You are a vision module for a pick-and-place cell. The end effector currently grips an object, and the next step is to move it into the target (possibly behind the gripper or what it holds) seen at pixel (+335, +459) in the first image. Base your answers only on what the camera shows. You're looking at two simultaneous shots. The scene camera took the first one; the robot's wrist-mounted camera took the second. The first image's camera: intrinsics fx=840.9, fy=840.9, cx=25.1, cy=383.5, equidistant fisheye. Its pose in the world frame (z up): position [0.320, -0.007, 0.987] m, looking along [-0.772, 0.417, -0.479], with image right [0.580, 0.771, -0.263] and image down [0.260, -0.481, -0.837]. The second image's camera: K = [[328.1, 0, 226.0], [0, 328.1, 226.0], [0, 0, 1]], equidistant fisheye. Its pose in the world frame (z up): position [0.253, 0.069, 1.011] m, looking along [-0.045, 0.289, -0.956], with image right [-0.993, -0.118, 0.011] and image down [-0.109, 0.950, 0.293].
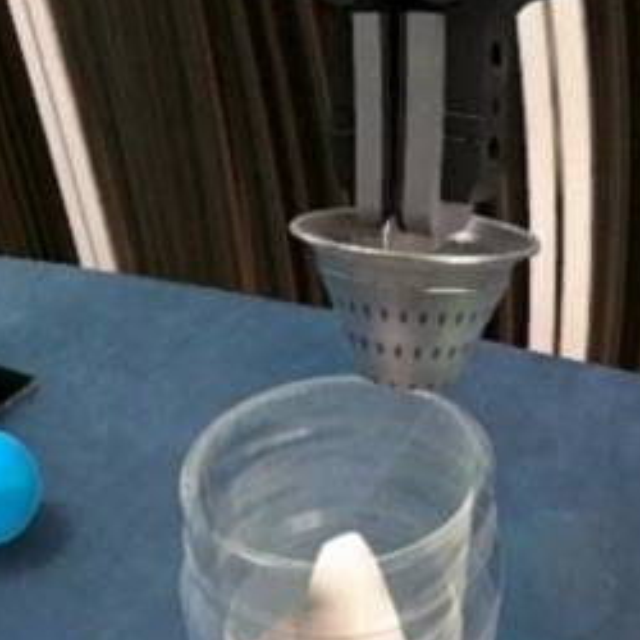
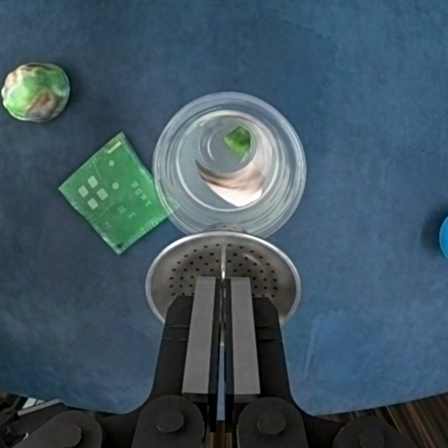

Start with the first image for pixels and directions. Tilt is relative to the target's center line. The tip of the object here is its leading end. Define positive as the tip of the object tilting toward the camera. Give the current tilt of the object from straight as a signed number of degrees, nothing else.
12.1
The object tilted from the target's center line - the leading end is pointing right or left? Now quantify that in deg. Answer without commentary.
left, 7.8 degrees
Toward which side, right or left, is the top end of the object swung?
right
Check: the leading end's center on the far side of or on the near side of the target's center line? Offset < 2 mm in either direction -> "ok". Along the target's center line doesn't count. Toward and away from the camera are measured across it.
far side
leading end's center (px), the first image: (406, 371)
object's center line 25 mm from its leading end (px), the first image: (415, 240)
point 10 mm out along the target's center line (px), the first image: (332, 411)
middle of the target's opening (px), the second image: (229, 173)
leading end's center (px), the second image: (224, 245)
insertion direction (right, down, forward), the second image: [-0.01, -0.29, 0.96]
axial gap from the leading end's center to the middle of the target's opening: 3 mm
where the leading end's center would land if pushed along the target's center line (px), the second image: (224, 243)
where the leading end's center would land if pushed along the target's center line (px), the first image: (406, 384)
